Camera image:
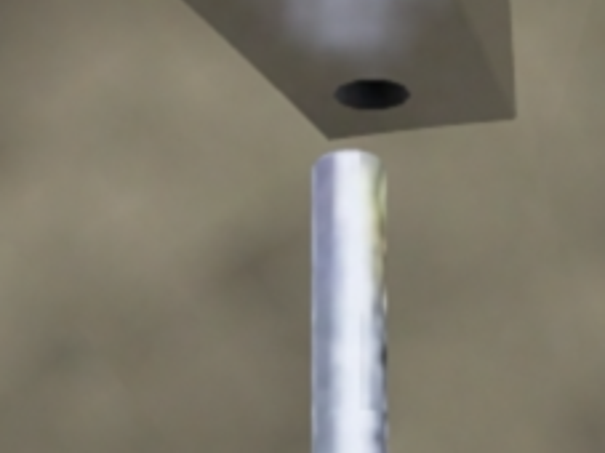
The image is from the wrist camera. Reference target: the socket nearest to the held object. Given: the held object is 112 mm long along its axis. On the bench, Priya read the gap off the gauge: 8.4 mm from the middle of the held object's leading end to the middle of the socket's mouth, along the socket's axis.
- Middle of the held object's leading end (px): (348, 160)
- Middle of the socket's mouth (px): (371, 95)
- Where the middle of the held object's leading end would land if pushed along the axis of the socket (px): (347, 76)
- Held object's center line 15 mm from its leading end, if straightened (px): (350, 325)
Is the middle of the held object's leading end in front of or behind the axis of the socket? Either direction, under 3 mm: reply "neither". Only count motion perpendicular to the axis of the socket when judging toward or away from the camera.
In front
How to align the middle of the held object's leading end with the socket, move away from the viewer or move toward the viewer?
Away
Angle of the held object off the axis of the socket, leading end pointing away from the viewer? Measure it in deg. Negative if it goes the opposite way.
-1
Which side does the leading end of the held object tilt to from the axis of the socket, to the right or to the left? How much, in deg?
0 deg
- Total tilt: 1 deg
